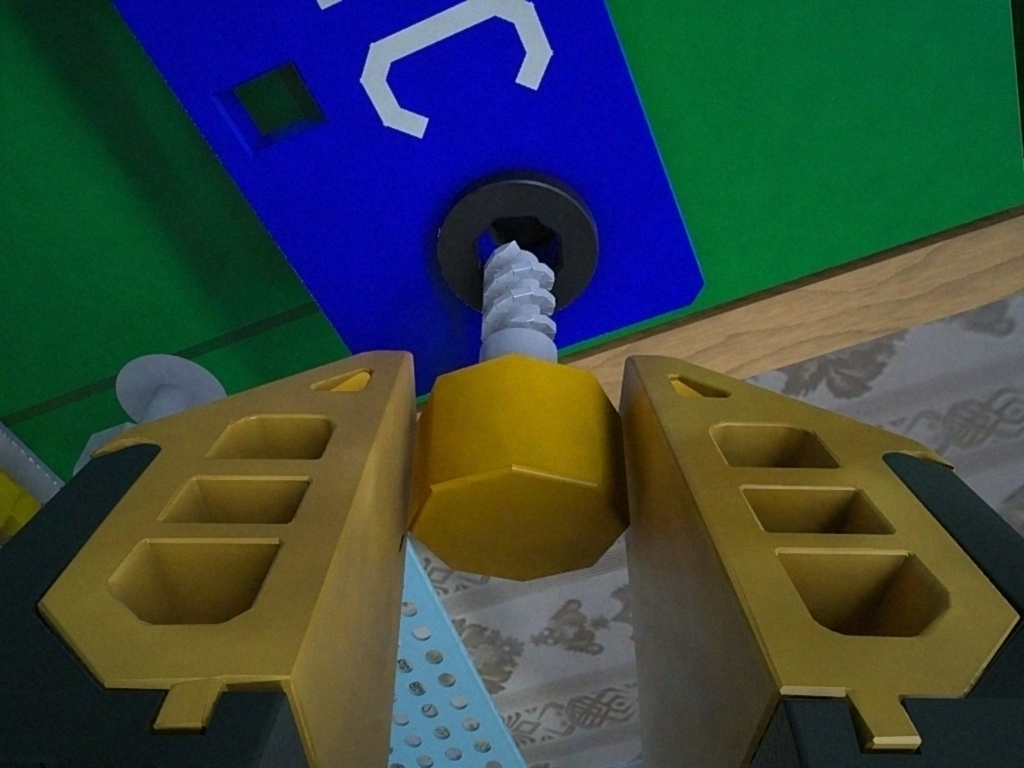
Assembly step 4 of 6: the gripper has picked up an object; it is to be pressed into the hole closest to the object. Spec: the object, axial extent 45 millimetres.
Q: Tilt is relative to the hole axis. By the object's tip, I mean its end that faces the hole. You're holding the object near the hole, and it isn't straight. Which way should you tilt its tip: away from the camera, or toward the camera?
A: away

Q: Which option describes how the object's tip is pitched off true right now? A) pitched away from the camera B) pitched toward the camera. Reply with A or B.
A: B
